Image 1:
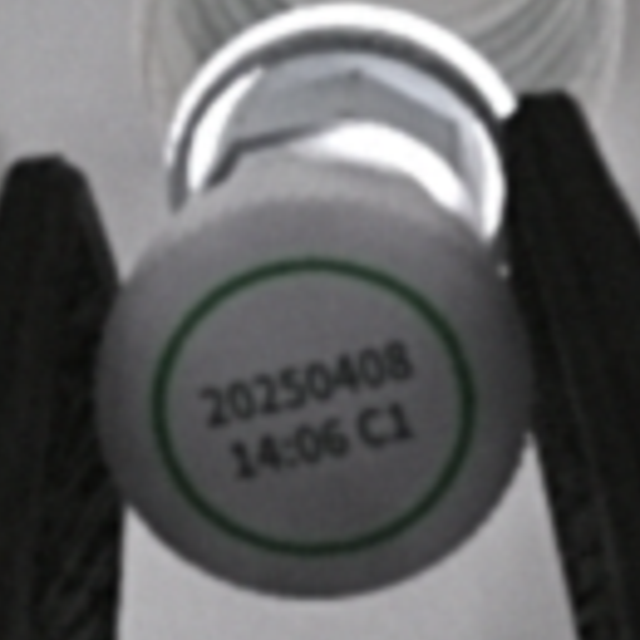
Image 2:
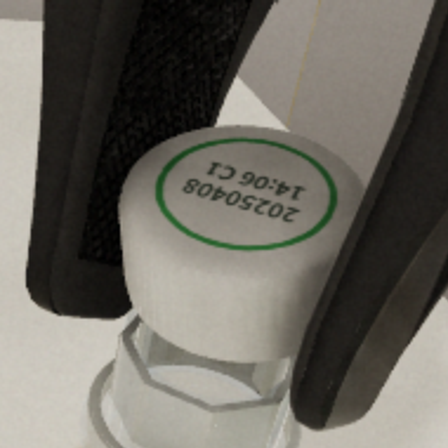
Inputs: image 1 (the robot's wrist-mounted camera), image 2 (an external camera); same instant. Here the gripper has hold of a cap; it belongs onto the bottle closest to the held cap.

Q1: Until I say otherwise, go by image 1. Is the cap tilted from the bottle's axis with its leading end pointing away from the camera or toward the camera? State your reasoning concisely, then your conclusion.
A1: If it were straight, the cap would be seen about 30° from end-on
It's seen about 17° from end-on
Its back end leans 30 - 17 = 13° toward the camera, so its leading end points away from the camera
=> away

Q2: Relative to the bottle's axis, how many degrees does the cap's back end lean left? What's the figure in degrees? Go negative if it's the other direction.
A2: -2

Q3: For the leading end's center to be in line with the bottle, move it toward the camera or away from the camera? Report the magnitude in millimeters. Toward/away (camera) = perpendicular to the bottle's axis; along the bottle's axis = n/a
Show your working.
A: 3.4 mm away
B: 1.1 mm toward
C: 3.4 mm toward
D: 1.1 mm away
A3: Image 1: leading end at (316, 354), bottle at (330, 260)
Image 2: leading end at (245, 278), bottle at (214, 345)
Let g be the gap along the axis, d the offset away from image 1's camera, and s the offset to the right in image 1
s ≈ 0.4 mm
In image 1 it looks 7.4 mm out along the axis: 0.44 g + 0.9 d = 7.4
In image 2 it looks 9.6 mm out along the axis: 0.79 g + 0.47 d + 0.39 s = 9.6
Solving: g = 10.0 mm, d = 3.4 mm
=> C
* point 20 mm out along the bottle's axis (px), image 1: (306, 381)
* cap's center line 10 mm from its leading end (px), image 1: (314, 393)
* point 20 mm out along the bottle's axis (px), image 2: (244, 221)
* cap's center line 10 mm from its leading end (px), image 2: (246, 218)
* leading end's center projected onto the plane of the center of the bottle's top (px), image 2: (230, 336)
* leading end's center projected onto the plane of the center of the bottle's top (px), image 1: (328, 296)

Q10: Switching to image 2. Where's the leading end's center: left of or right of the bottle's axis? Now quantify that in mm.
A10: 1.8 mm right
